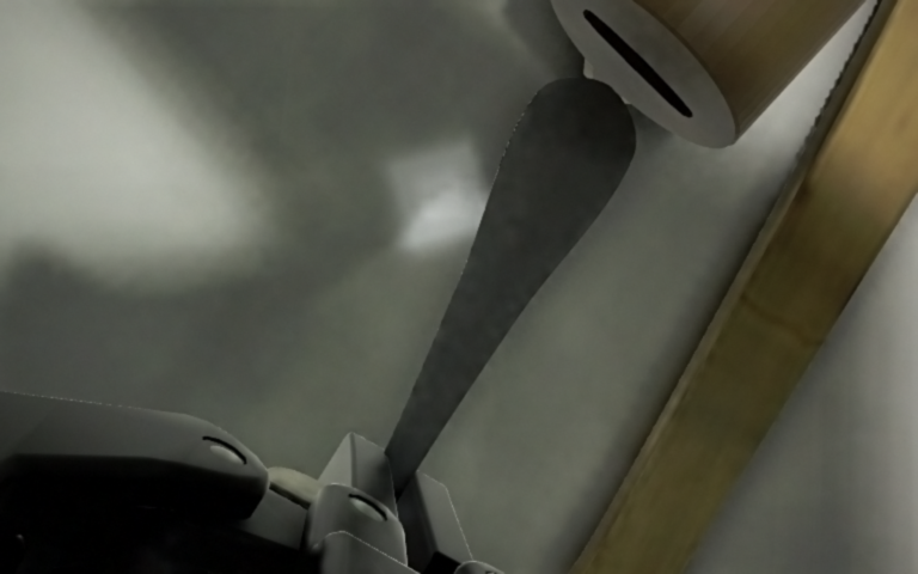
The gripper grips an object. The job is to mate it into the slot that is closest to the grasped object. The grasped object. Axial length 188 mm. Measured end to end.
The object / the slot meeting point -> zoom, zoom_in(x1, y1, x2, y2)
zoom_in(250, 0, 820, 570)
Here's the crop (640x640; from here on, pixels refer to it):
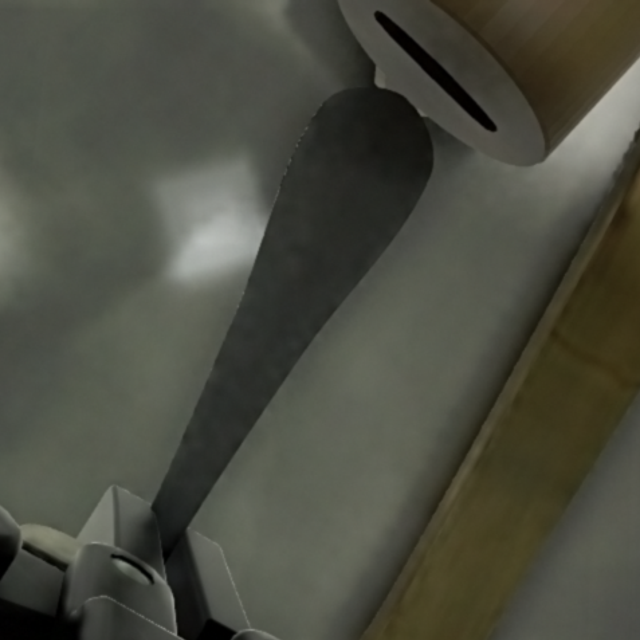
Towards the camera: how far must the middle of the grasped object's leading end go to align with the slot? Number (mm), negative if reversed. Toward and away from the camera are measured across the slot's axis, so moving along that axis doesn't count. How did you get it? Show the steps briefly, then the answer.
Leading end at (400, 97), slot at (436, 72)
Gap along the axis ≈ 5.1 mm
Pushed straight in, it lands at (420, 75)
Its miss has a component of 12.7 px farther from the camera
Scale that way ≈ 1.94 px/mm
Offset = 12.7 / 1.94 = 6.5 mm
So: 6.5
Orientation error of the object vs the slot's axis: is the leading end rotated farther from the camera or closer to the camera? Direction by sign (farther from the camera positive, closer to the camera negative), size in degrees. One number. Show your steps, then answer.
If it were straight, the object would be seen about 74° from end-on
It's seen about 61° from end-on
Its rear end leans 74 - 61 = 13° closer to the camera, so its leading end points farther from the camera
So: 13
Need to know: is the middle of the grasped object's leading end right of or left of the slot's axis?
left
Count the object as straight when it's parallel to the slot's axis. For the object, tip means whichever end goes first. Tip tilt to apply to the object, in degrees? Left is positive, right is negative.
-12°
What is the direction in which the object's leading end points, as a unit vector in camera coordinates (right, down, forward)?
[0.48, -0.85, 0.24]
